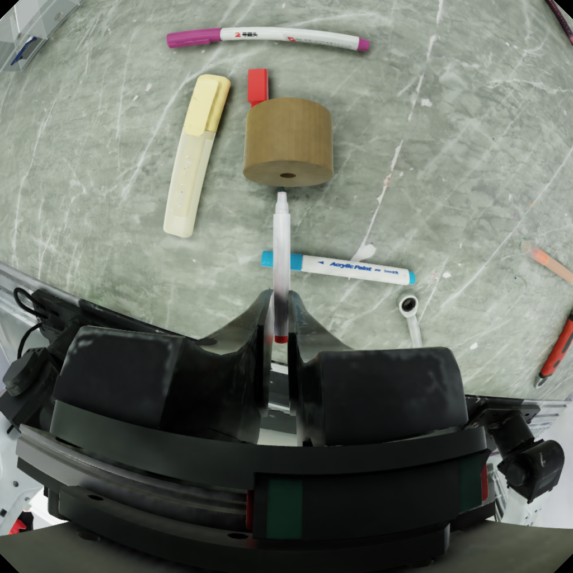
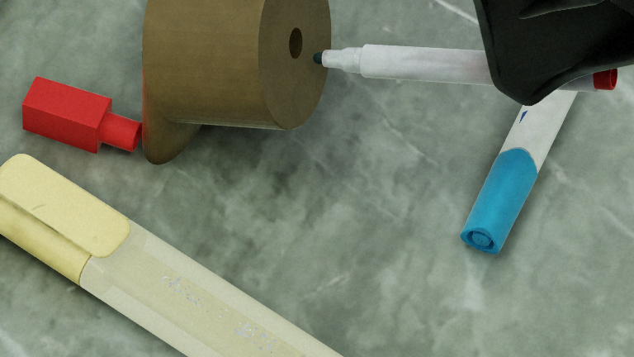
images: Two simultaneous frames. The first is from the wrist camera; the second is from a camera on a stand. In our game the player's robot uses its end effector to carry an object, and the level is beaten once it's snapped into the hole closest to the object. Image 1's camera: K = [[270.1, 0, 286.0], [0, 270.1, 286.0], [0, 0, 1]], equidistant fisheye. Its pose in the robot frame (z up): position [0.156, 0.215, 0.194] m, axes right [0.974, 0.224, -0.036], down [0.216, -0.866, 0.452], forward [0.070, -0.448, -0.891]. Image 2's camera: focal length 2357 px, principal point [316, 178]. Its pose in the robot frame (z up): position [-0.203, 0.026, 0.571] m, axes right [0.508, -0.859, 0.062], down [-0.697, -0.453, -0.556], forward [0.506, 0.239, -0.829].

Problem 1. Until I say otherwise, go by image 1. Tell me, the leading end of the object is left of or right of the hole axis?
left

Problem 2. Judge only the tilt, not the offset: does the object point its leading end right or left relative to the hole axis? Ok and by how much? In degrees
left, 1°

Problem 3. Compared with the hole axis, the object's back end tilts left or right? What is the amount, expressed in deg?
right, 1°

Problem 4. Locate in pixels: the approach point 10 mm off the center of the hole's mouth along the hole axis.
[287, 193]

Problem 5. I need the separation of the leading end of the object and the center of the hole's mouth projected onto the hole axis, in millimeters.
5.9 mm

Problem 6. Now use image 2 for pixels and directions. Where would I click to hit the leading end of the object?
[313, 57]

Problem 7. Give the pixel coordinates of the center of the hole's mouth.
[295, 43]

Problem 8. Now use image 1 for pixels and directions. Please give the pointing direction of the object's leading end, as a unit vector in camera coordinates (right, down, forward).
[0.00, -0.99, -0.12]

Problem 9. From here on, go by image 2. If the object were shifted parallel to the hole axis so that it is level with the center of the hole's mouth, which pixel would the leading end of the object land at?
[294, 56]

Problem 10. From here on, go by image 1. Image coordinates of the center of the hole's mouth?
[288, 175]

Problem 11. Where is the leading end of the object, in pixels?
[282, 186]

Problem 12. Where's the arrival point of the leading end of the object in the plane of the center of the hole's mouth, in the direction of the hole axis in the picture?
[282, 176]

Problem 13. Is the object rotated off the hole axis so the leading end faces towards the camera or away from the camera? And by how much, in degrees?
towards, 1°

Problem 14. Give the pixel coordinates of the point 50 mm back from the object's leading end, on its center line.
[281, 277]

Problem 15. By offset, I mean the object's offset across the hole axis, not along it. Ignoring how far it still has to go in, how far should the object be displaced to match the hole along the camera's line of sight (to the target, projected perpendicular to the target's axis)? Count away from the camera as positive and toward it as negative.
-2.1 mm

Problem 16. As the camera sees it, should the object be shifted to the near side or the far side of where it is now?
the near side
